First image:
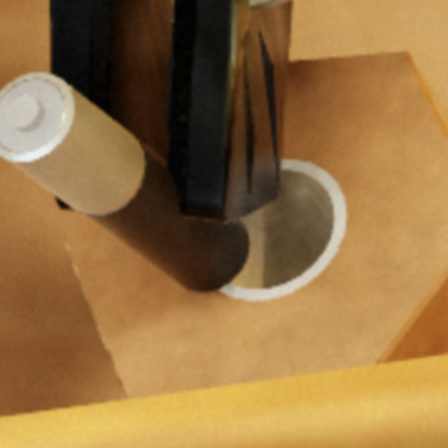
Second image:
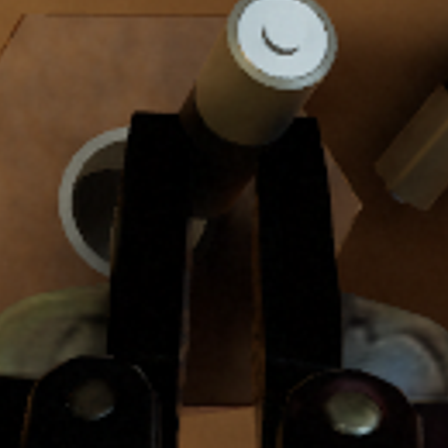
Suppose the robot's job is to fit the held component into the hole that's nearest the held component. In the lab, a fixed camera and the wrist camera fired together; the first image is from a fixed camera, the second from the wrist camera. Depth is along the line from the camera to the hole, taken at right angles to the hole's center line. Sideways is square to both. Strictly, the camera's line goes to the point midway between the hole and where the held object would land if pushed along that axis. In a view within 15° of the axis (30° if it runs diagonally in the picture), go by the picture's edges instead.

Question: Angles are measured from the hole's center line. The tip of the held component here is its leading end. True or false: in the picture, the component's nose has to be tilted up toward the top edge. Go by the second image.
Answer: True
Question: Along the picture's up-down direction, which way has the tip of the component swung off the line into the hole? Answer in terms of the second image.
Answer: Downward
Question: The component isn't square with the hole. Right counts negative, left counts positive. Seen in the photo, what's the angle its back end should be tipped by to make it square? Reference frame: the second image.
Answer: 2°
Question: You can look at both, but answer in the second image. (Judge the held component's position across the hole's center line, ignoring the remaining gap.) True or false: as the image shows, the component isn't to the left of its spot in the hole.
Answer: True
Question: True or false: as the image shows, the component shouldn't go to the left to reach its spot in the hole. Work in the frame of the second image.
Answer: False
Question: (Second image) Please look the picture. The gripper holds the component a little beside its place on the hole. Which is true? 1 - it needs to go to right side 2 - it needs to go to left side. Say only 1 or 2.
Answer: 2
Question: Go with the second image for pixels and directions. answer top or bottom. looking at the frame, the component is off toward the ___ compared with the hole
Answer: top
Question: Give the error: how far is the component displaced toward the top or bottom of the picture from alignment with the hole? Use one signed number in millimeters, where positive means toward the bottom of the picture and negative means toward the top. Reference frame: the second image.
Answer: -3.1 mm
